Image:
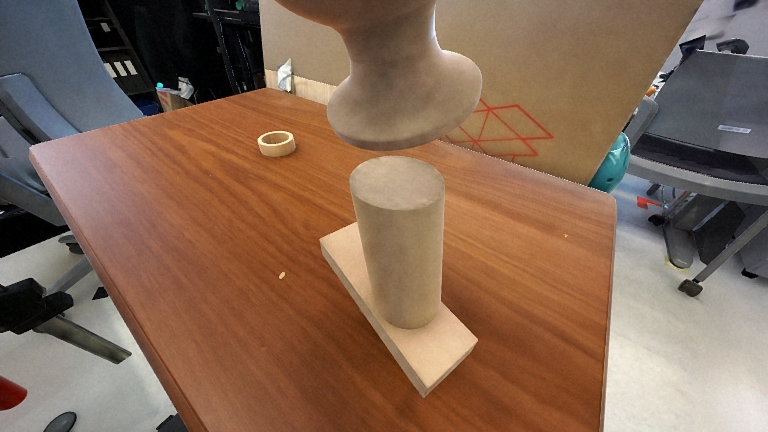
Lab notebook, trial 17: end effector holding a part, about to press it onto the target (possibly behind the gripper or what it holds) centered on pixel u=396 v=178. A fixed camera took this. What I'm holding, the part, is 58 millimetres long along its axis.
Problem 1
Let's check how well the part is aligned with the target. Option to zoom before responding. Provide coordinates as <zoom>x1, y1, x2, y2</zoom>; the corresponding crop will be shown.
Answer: <zoom>260, 0, 550, 290</zoom>
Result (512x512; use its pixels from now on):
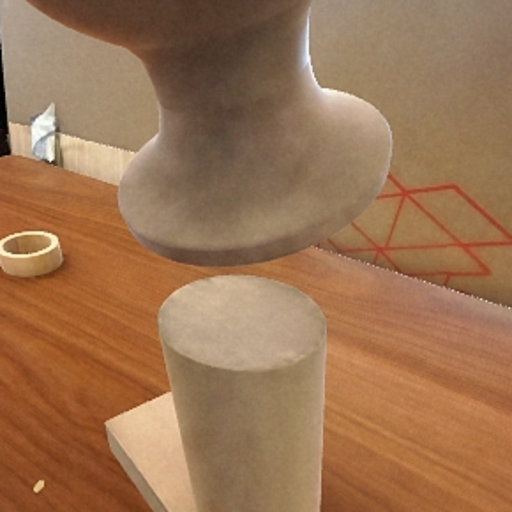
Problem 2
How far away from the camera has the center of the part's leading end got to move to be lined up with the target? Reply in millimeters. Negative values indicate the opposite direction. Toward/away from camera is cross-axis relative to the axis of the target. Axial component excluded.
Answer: -3.9
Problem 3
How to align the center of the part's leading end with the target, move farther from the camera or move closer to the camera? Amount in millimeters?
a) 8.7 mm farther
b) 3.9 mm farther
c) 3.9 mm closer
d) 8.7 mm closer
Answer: c
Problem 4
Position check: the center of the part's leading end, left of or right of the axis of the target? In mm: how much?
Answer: 0.0 mm
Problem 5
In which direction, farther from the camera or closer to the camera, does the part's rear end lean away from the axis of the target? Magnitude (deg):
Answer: Closer, 13 degrees
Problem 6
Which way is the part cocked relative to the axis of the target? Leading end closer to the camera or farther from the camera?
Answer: Farther
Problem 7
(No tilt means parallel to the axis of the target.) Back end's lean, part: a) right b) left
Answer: b
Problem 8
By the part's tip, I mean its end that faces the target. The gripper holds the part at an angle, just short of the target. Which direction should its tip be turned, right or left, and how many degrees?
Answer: Left, 13 degrees
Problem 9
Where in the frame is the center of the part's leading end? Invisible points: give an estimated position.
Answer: (250, 182)
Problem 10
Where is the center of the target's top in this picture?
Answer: (241, 315)
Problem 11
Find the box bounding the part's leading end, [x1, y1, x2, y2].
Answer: [128, 114, 389, 272]
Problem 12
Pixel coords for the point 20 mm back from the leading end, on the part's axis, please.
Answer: (222, 30)
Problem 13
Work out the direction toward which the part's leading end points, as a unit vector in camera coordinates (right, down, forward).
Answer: [0.23, 0.57, 0.79]
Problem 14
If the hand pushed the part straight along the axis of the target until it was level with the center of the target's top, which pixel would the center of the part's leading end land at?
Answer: (242, 304)
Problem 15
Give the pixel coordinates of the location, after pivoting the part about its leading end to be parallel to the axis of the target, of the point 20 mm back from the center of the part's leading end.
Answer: (261, 18)
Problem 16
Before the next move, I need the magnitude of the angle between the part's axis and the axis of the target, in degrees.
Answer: 19 degrees
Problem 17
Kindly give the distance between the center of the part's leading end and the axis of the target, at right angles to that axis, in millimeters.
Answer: 3.9 mm
